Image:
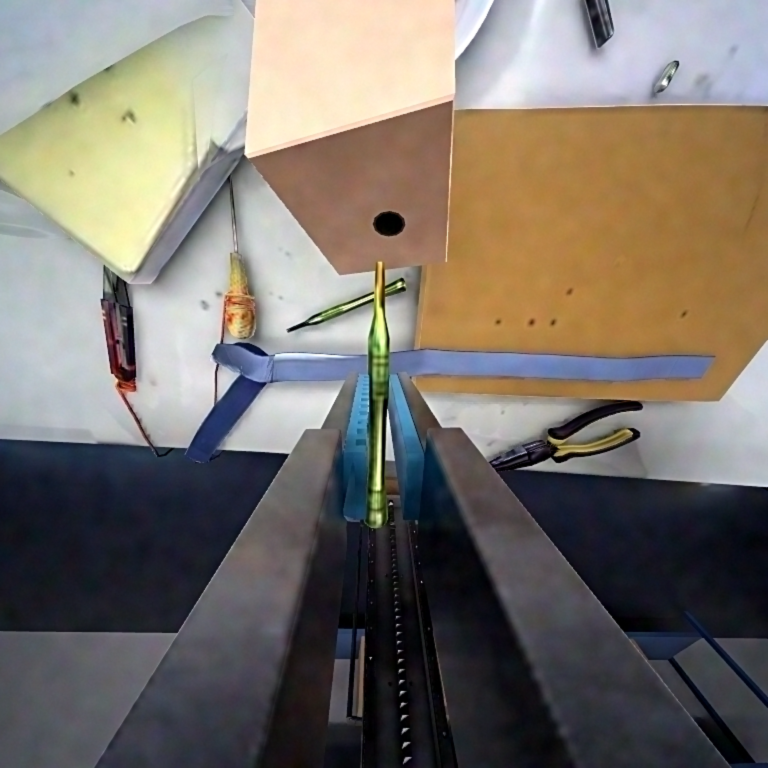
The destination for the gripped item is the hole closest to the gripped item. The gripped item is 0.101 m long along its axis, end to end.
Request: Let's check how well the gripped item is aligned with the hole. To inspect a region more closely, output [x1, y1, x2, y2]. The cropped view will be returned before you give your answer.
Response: [280, 190, 490, 400]
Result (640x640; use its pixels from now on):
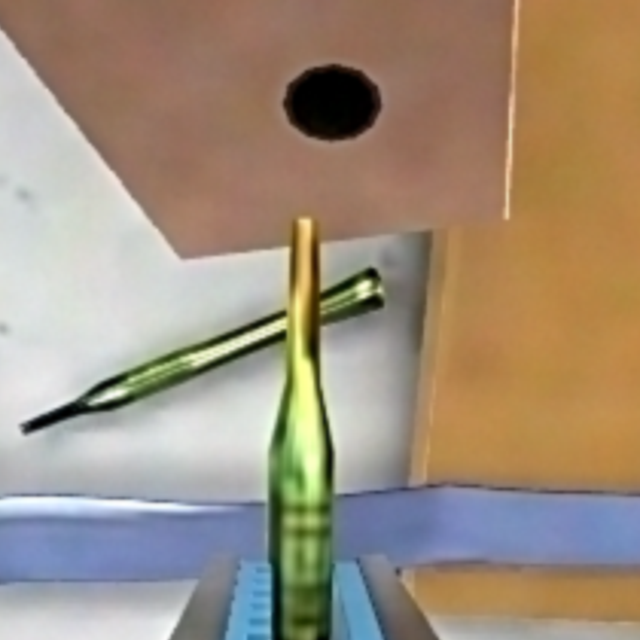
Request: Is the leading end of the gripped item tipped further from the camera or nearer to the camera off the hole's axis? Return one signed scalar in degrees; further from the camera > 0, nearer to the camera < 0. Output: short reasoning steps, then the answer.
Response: If it were straight, the gripped item would be seen about 57° from end-on
It's seen about 74° from end-on
Its rear end leans 74 - 57 = 17° further from the camera, so its leading end points nearer to the camera
So: -17
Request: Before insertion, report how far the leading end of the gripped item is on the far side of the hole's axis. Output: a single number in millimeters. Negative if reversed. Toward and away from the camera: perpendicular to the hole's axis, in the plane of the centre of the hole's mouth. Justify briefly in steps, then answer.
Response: Leading end at (305, 223), hole at (332, 105)
Gap along the axis ≈ 14.2 mm
Pushed straight in, it lands at (308, 103)
Its miss has a component of 2.1 px nearer to the camera
Scale that way ≈ 6.91 px/mm
Offset = 2.1 / 6.91 = 0.3 mm
So: -0.3
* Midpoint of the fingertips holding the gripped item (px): (298, 619)
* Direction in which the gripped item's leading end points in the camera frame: [0.02, -0.98, -0.20]
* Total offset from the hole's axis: 2.8 mm
